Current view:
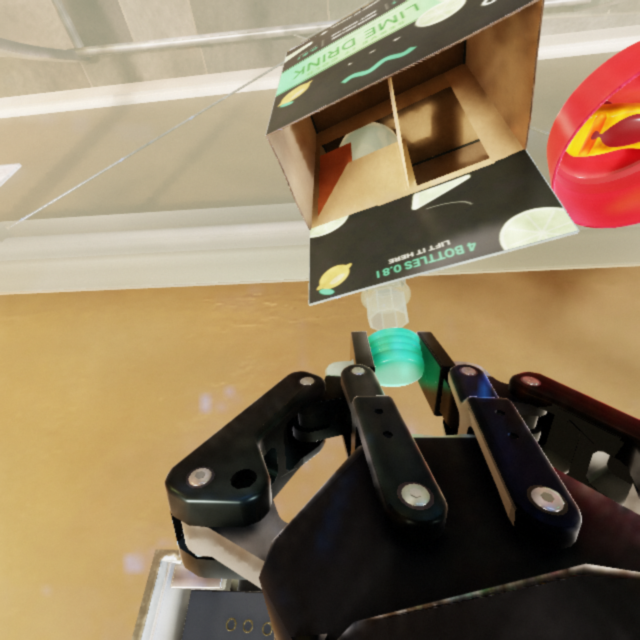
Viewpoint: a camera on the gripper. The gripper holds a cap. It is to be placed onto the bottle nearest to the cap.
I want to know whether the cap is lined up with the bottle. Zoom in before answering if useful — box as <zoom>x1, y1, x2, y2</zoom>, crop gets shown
<zoom>340, 280, 450, 390</zoom>
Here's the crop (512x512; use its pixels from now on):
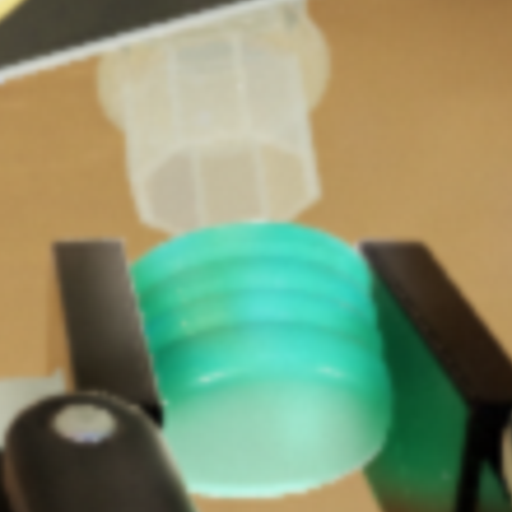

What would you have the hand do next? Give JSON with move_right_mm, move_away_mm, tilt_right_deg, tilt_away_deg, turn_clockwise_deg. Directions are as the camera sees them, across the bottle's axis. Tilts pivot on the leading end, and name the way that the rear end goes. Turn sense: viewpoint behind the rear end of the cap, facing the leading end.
{"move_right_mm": -0.2, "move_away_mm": 1.5, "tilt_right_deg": -1, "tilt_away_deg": 0, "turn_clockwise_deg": 0}

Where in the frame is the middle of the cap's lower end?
(239, 292)

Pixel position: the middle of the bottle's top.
(225, 188)

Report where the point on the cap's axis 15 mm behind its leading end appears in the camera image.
(257, 424)

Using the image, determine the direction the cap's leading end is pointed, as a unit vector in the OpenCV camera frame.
[0.00, -0.79, 0.61]

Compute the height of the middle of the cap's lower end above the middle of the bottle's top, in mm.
14.2 mm

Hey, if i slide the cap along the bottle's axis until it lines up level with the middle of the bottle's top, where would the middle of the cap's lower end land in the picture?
(225, 179)
